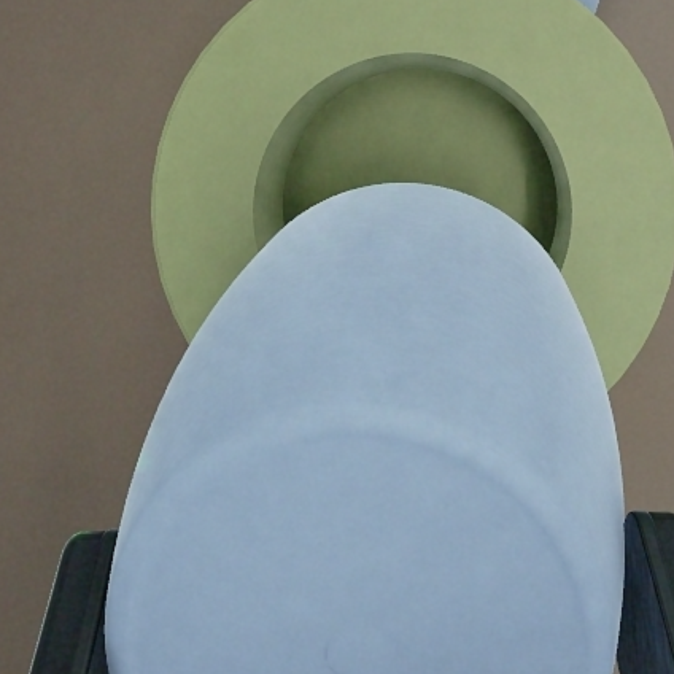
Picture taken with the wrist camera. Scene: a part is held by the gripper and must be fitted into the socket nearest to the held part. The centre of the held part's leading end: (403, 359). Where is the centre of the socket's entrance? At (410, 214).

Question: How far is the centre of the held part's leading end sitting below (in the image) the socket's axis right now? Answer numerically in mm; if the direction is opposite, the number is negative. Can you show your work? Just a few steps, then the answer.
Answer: Leading end at (403, 359), socket at (410, 214)
Gap along the axis ≈ 26.4 mm
Pushed straight in, it lands at (411, 336)
Its miss has a component of 122.0 px down in the image
Scale that way ≈ 4.02 px/mm
Offset = 122.0 / 4.02 = 30.3 mm
Answer: 30.3
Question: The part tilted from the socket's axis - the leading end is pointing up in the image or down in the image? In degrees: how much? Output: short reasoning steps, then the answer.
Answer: Leading end at (403, 359)
50 mm back along its center line: (389, 447)
If it were straight, that would be at (381, 427)
The difference has a component of 20.8 px down in the image
At about 6.02 px/mm, that's 20.8 / 6.02 = 3.5 mm
Its back end leans asin(3.5 / 50) = 4° that way, so its leading end points up in the image
Answer: up, 4°
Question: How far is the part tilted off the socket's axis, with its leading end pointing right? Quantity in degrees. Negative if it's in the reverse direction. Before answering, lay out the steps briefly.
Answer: Leading end at (403, 359)
50 mm back along its center line: (389, 447)
If it were straight, that would be at (381, 427)
The difference has a component of 7.4 px right
At about 6.11 px/mm, that's 7.4 / 6.11 = 1.2 mm
Its back end leans asin(1.2 / 50) = 1° that way, so its leading end points left
Answer: -1
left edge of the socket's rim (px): (252, 213)
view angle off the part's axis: 17°
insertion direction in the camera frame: [0.06, -0.07, 1.00]
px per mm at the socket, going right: 4.1
